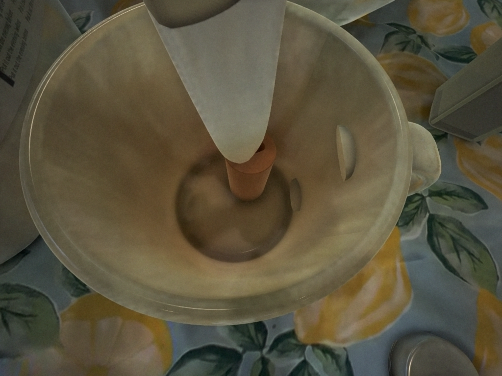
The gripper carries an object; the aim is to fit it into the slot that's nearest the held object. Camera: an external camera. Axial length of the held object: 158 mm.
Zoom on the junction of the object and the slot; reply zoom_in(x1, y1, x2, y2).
zoom_in(160, 10, 380, 230)
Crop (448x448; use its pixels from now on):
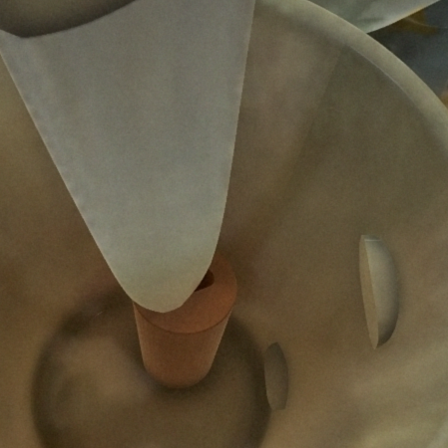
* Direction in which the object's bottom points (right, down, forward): [-0.01, 0.06, 1.00]
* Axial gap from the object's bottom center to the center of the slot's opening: 8.7 mm
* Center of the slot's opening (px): [184, 284]

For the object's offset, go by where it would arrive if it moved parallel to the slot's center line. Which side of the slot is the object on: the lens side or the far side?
the lens side
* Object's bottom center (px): [169, 305]

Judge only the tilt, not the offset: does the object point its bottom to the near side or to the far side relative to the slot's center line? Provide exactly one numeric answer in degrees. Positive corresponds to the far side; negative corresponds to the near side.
14.5

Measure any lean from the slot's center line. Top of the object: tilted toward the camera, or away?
Toward
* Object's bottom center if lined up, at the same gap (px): [186, 262]
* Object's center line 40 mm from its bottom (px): [158, 215]

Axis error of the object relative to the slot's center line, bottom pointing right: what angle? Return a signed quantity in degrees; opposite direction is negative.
1.2

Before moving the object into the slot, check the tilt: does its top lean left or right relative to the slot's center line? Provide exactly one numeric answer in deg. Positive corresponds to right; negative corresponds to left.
-1.2
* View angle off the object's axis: 11.5 degrees
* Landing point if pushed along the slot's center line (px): [169, 324]

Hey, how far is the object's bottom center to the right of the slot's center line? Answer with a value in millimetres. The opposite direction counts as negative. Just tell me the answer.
-2.6

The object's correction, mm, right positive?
2.6 mm
